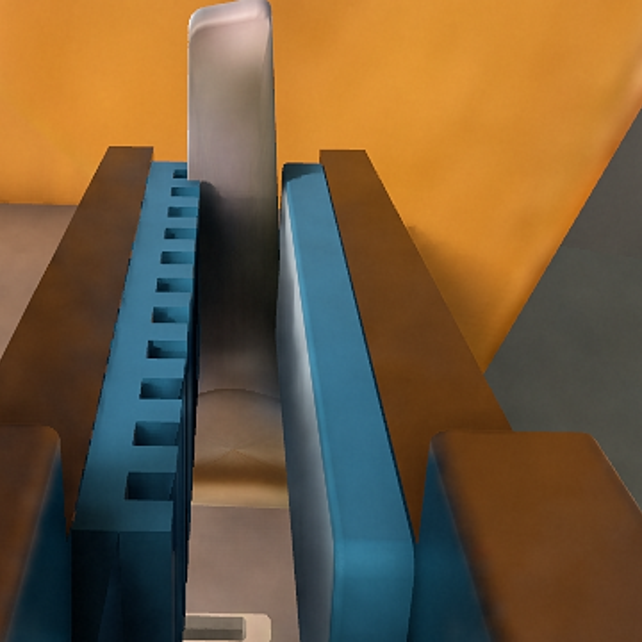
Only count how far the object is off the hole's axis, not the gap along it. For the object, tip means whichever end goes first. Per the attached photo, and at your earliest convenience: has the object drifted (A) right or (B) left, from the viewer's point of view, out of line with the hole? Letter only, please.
A

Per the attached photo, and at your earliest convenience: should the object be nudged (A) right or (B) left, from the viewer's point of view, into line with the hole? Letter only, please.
B

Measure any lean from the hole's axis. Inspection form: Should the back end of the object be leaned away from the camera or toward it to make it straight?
The back end should be leaned 2° away from the camera.

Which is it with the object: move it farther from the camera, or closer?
Move it closer to the camera, 4 mm.

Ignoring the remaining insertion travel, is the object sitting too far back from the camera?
Yes.
